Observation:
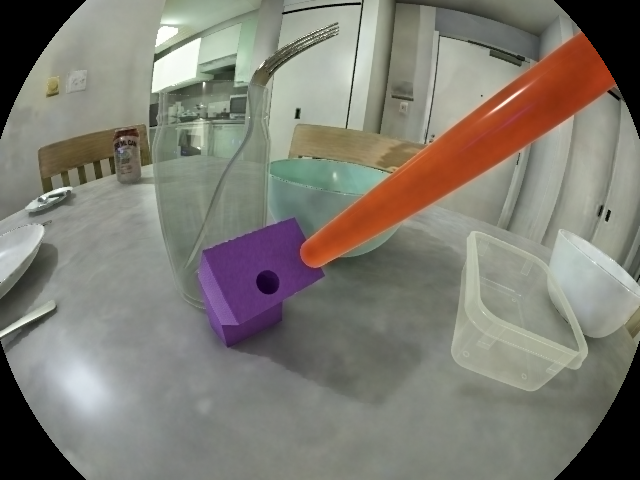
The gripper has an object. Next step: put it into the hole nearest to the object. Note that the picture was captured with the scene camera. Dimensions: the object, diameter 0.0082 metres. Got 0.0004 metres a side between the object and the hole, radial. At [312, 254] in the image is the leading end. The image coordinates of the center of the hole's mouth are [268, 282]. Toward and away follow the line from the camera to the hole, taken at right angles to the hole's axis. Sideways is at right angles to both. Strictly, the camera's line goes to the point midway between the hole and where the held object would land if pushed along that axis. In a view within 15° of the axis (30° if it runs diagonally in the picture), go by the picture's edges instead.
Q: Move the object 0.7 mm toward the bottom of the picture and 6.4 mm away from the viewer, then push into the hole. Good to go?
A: Not yet. That move goes the wrong way. Shift the object 0.7 mm toward the bottom of the picture and 6.4 mm toward the viewer. Then guide it straight in.
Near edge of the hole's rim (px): [258, 287]
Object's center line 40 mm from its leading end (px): [428, 176]
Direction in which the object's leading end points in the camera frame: [-0.50, 0.36, 0.79]
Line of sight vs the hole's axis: 21.4°
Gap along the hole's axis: 24.5 mm
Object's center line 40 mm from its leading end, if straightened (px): [432, 182]
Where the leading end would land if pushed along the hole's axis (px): [280, 272]
